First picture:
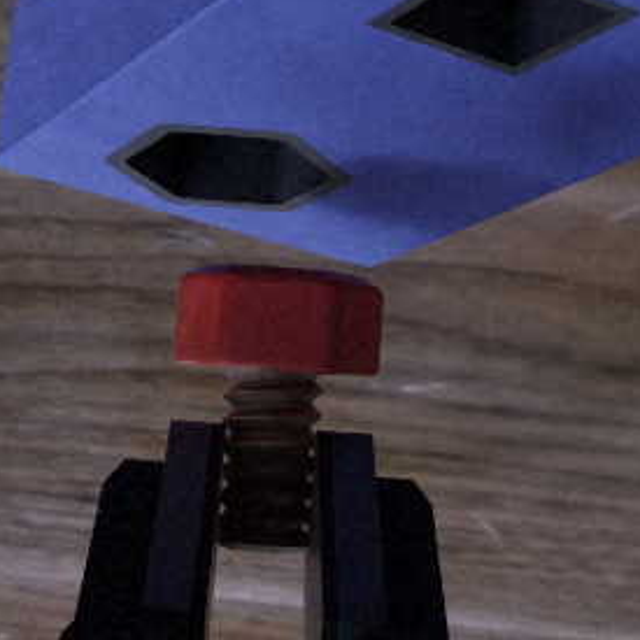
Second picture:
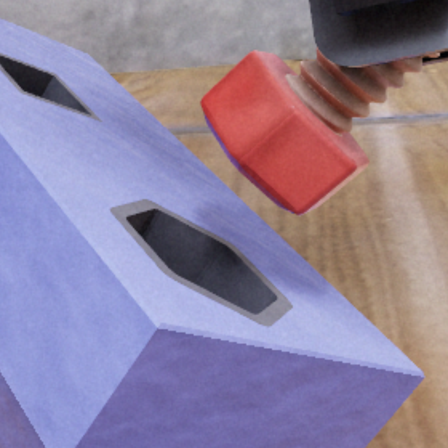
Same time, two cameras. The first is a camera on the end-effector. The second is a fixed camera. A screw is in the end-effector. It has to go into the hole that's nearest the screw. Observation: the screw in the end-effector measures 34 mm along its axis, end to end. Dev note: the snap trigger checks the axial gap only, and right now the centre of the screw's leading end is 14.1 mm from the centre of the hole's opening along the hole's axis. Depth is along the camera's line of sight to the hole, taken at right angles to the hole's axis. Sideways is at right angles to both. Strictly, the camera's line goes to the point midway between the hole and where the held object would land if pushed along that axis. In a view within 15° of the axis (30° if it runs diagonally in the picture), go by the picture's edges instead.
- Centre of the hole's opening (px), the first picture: (228, 170)
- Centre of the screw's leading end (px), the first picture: (282, 271)
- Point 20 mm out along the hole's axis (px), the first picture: (214, 320)
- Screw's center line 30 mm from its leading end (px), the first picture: (264, 519)
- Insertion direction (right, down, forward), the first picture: [0.07, -0.92, 0.38]
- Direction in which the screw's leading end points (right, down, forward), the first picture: [0.08, -0.99, 0.14]
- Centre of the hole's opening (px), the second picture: (202, 258)
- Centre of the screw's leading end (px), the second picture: (251, 161)
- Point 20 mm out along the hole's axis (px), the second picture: (281, 144)
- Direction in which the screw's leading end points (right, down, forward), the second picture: [-0.65, 0.62, 0.45]
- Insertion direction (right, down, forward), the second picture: [-0.47, 0.79, 0.39]
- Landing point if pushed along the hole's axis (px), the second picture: (200, 237)
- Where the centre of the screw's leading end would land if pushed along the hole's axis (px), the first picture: (291, 164)
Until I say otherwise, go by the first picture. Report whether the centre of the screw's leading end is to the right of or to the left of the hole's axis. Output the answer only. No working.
Right
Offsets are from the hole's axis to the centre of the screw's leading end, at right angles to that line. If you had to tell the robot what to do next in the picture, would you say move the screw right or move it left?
I'd say move it left.
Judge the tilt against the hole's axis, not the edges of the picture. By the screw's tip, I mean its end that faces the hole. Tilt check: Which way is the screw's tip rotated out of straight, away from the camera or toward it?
The tip is rotated 14° toward the camera.
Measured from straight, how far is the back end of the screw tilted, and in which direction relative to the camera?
14°, away from the camera
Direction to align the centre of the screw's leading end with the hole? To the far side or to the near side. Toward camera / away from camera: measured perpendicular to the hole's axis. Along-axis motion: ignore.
Far side
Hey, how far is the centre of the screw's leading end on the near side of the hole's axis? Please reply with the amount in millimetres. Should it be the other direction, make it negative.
3.7
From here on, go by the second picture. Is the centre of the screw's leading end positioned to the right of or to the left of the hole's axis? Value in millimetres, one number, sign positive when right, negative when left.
-2.1
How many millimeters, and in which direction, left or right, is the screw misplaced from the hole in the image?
2.1 mm, left
